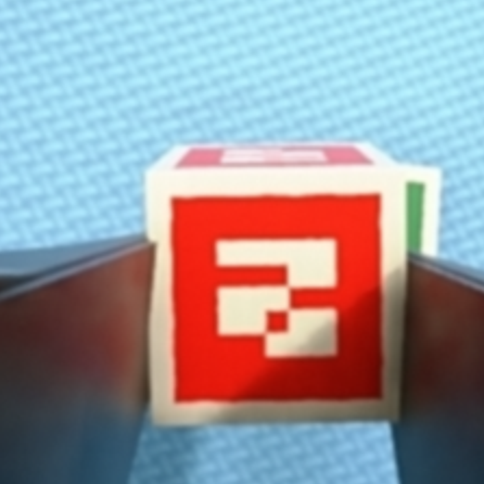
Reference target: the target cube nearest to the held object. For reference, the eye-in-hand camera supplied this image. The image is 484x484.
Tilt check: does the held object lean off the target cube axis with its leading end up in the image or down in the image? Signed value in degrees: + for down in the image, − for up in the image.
-13

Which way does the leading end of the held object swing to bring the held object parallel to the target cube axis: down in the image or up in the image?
Down

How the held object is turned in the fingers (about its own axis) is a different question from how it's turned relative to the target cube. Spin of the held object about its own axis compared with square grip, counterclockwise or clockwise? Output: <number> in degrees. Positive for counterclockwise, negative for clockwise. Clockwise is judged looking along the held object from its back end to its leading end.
5

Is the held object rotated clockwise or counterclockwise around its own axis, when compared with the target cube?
Counterclockwise

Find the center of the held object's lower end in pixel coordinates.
(273, 240)

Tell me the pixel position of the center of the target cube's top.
(358, 241)

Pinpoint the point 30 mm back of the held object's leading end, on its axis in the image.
(276, 292)

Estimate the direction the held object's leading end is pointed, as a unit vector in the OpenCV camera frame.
[0.00, -0.06, 1.00]

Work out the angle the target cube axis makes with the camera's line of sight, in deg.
16 deg

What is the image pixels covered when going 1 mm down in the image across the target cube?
5.1

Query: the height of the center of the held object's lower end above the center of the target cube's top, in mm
20.0 mm

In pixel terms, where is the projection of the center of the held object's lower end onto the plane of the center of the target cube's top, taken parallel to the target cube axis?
(255, 241)

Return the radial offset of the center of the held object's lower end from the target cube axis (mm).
20.5 mm
